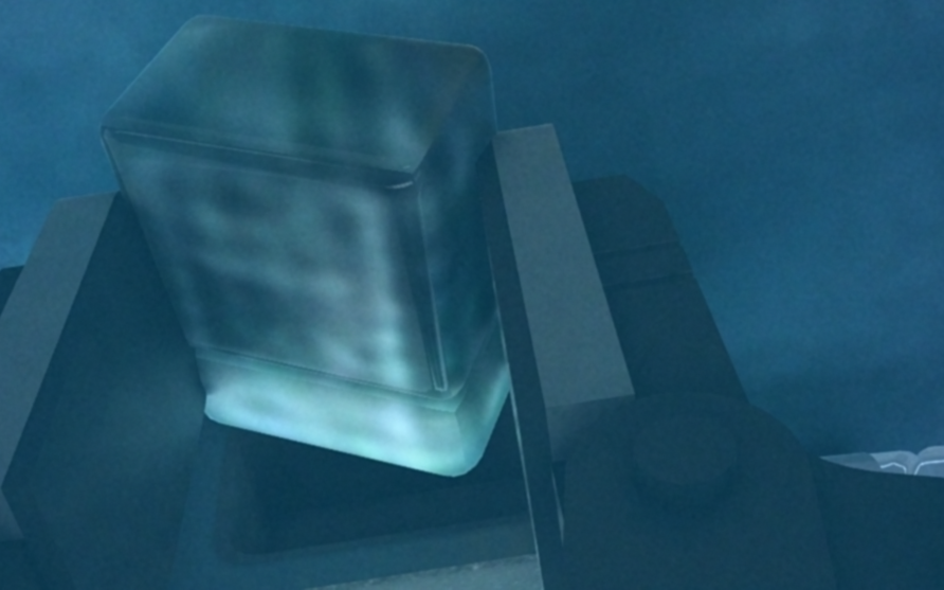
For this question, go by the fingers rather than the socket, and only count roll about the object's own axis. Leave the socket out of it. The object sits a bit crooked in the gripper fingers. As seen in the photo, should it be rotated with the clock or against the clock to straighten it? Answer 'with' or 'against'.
against
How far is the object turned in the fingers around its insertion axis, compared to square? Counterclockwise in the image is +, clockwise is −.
-24°
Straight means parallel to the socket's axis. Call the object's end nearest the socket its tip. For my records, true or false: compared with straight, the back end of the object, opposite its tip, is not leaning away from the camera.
True
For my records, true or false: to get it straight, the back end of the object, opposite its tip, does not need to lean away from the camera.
False
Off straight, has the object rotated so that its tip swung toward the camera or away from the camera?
Away from the camera
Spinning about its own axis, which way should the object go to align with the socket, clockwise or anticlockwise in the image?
It should go anticlockwise.
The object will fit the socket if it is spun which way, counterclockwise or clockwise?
counterclockwise
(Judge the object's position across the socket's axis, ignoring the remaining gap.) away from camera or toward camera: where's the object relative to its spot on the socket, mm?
toward camera, 7.8 mm
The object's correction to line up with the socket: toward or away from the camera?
Away
